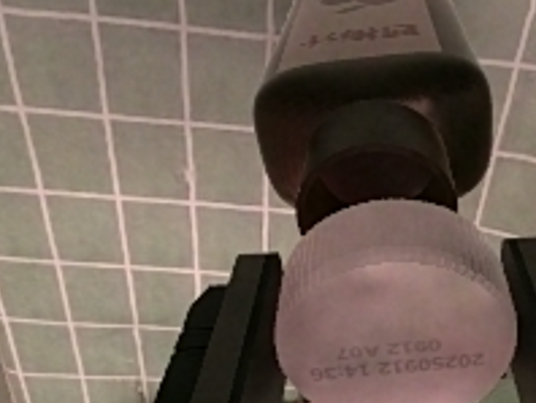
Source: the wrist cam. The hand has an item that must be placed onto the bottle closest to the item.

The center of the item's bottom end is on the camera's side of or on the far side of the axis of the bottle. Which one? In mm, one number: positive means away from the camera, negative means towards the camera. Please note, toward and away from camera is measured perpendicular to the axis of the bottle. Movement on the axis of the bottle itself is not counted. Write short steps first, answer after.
Leading end at (393, 289), bottle at (377, 215)
Gap along the axis ≈ 18.7 mm
Pushed straight on, it lands at (390, 230)
Its miss has a component of 15.9 px away from the camera
Scale that way ≈ 3.8 px/mm
Offset = 15.9 / 3.8 = 4.2 mm
So: +4.2
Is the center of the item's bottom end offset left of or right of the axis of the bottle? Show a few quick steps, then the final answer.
Leading end at (393, 289), bottle at (377, 215)
Gap along the axis ≈ 18.7 mm
Pushed straight on, it lands at (390, 230)
Its miss has a component of 12.1 px right
Scale that way ≈ 4.67 px/mm
Offset = 12.1 / 4.67 = 2.6 mm
So: right
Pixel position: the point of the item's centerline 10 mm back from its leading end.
(395, 328)
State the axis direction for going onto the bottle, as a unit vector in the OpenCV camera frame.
[-0.02, -0.53, 0.85]
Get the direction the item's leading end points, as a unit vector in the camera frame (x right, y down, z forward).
[-0.02, -0.53, 0.85]
